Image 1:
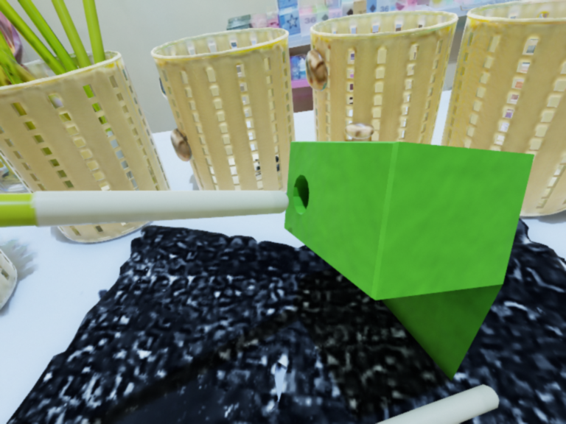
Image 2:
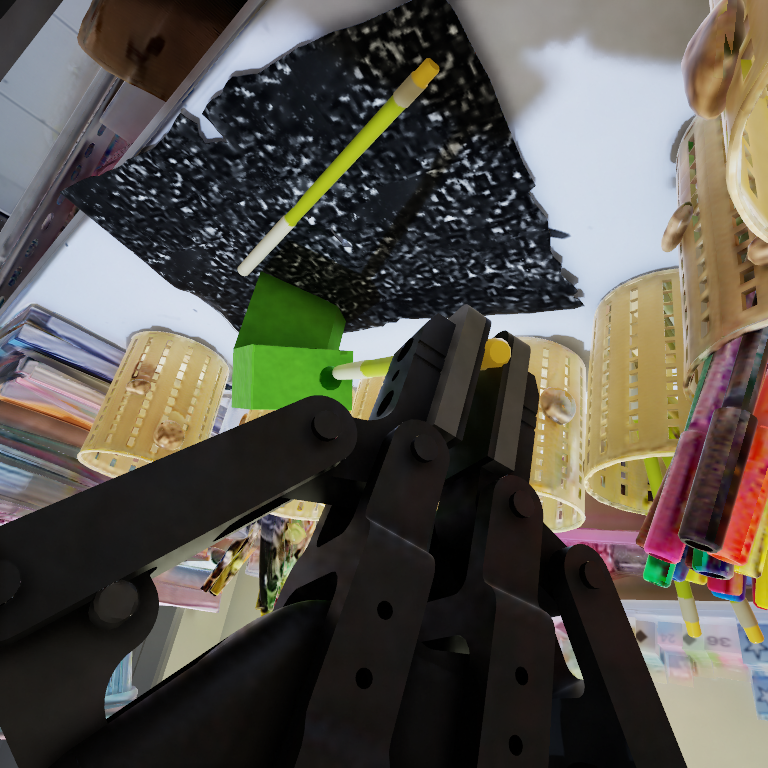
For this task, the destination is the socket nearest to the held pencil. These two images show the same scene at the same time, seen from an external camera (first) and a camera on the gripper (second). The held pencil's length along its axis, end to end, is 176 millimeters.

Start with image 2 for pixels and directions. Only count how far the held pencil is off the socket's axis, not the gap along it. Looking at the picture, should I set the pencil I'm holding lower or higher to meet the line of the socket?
lower

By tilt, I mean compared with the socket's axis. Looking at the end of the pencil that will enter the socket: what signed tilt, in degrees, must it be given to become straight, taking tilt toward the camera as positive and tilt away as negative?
13°

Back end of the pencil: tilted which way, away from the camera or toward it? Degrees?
Toward the camera, 13°

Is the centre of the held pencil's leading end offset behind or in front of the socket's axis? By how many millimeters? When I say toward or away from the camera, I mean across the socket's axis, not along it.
3 mm behind
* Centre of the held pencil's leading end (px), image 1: (284, 201)
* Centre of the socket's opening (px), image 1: (300, 194)
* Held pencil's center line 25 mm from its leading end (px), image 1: (210, 204)
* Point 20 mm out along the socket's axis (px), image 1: (239, 193)
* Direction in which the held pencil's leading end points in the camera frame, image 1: [0.84, -0.04, 0.54]
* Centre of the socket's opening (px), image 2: (330, 378)
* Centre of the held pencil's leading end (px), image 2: (338, 372)
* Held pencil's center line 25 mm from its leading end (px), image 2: (349, 371)
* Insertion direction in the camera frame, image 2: [-0.48, 0.01, 0.88]
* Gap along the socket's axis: 4 mm
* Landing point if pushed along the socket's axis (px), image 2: (335, 372)
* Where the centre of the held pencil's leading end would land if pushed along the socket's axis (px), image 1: (297, 201)

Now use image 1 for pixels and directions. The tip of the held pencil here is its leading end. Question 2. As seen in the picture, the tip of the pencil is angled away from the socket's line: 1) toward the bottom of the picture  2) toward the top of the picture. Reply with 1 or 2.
2

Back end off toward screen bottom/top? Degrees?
Toward screen bottom, 2°
